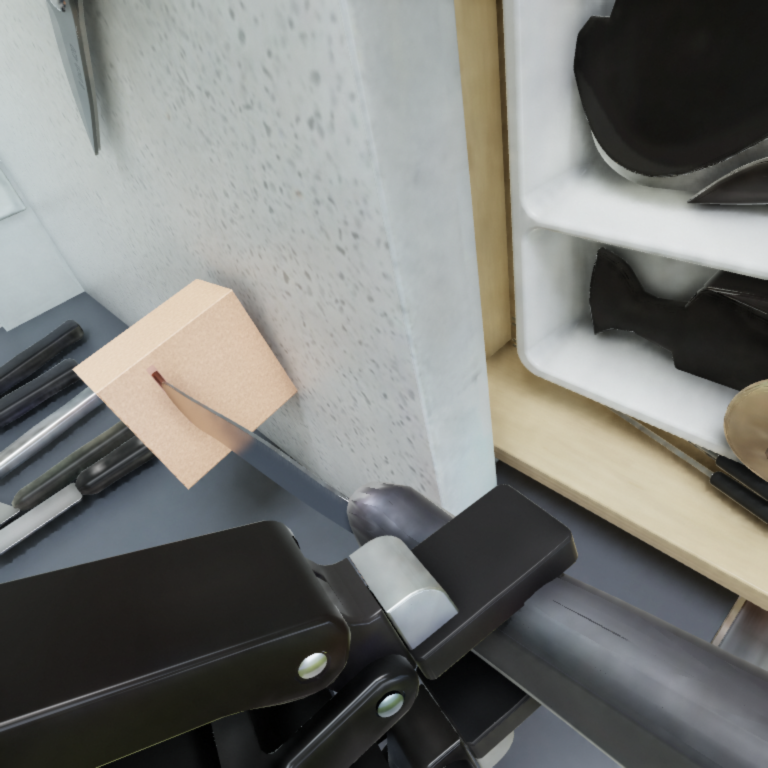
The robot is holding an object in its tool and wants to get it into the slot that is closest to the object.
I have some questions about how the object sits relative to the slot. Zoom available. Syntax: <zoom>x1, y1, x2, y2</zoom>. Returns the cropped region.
<zoom>120, 330, 290, 500</zoom>
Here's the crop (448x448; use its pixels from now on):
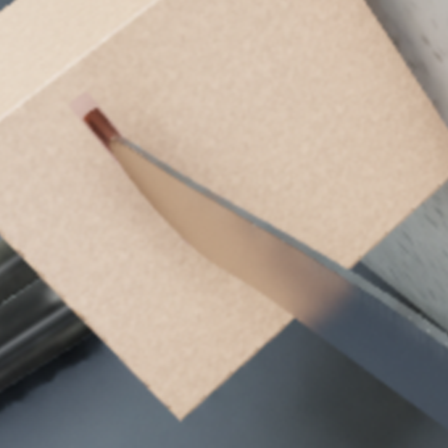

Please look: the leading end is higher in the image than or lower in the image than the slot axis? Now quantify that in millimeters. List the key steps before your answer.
Leading end at [134, 179], slot at [139, 172]
Gap along the axis ≈ 0.3 mm
Pushed straight in, it lands at [134, 178]
Its miss has a component of 5.5 px down in the image
Scale that way ≈ 5.06 px/mm
Offset = 5.5 / 5.06 = 1.1 mm
Answer: 1.1 mm lower

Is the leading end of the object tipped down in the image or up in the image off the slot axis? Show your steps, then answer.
Leading end at [134, 179]
50 mm back along its center line: [241, 247]
If it were straight, that would be at [249, 266]
The difference has a component of 20.5 px up in the image
At about 5.74 px/mm, that's 20.5 / 5.74 = 3.6 mm
Its back end leans asin(3.6 / 50) = 4° that way, so its leading end points down in the image
Answer: down

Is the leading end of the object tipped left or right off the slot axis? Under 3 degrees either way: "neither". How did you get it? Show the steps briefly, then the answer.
Leading end at [134, 179]
50 mm back along its center line: [241, 247]
If it were straight, that would be at [249, 266]
The difference has a component of 6.1 px left
At about 6.19 px/mm, that's 6.1 / 6.19 = 1.0 mm
Its back end leans asin(1.0 / 50) = 1° that way, so its leading end points right
Answer: neither

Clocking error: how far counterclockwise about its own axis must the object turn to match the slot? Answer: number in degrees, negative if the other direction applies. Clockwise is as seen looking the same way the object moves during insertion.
+3
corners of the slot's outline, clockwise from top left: [81, 118], [96, 106], [193, 221], [179, 233]
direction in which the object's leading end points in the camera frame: [-0.63, -0.20, 0.75]
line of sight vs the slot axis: 26 degrees
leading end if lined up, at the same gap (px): [140, 172]
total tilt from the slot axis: 4 degrees
